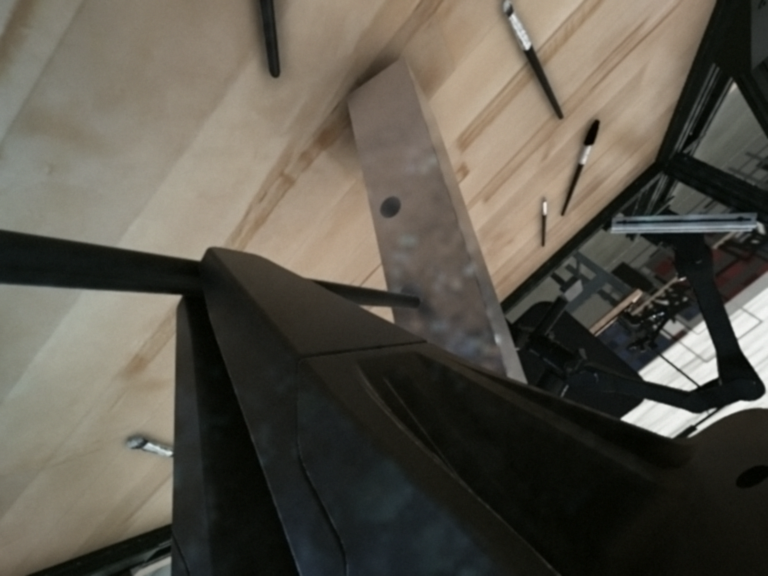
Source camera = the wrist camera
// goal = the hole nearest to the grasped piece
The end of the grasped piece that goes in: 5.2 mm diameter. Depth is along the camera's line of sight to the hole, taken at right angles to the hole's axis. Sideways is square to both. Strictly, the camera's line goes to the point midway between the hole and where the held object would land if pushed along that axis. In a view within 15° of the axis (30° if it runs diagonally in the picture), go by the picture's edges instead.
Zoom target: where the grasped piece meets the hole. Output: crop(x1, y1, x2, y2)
crop(360, 270, 460, 370)
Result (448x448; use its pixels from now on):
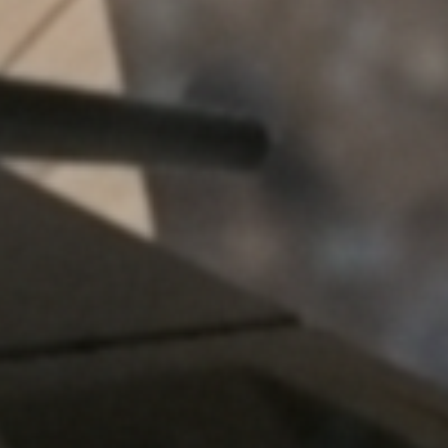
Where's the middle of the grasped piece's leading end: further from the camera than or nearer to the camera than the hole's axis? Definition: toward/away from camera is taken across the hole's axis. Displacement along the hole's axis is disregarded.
nearer
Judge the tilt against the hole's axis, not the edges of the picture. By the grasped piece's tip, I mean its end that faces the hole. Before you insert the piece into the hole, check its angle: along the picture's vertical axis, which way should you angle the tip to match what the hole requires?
Down
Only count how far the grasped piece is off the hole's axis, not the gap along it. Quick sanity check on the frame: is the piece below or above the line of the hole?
Below
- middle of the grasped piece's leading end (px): (256, 145)
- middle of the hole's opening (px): (230, 114)
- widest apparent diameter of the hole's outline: 119 px
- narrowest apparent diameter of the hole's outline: 105 px
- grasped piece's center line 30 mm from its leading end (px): (38, 122)
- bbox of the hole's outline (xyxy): [177, 56, 286, 172]
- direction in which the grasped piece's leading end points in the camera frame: [0.56, 0.09, 0.82]
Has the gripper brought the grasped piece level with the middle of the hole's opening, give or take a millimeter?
yes
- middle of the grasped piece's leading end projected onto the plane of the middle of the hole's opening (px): (259, 146)
